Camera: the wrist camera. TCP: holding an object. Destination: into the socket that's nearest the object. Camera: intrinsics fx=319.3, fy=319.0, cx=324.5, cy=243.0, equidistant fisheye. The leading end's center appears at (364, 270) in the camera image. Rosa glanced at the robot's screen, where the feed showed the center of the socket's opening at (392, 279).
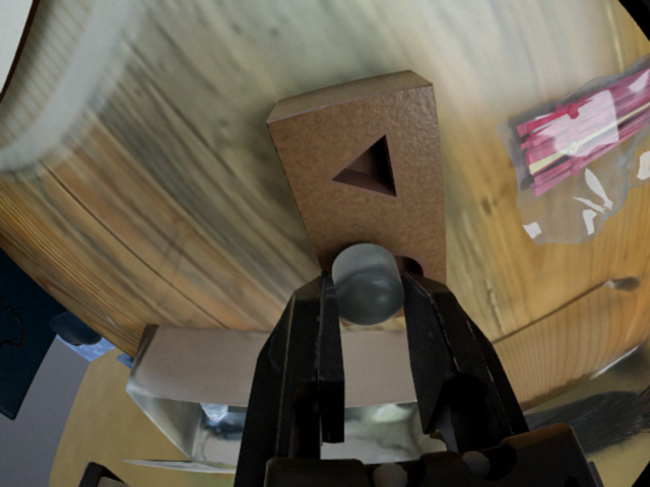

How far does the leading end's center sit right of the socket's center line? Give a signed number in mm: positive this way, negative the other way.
-9.2

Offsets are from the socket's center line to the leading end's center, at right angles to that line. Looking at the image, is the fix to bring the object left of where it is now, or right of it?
The fix is to bring it right.

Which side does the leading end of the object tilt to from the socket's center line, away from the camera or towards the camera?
Away

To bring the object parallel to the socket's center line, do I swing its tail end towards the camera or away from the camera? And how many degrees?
Away, 7 degrees

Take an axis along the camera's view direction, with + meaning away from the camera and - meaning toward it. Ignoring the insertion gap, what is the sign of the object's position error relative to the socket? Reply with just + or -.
-
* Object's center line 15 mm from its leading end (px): (368, 299)
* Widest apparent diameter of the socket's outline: 64 px
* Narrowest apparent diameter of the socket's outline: 44 px
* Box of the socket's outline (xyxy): [360, 255, 423, 300]
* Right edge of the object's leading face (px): (396, 264)
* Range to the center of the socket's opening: 11.8 cm
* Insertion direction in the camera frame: [0.01, -0.63, 0.78]
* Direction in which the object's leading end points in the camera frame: [0.02, -0.53, 0.85]
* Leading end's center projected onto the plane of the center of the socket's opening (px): (363, 262)
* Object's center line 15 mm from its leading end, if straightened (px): (368, 304)
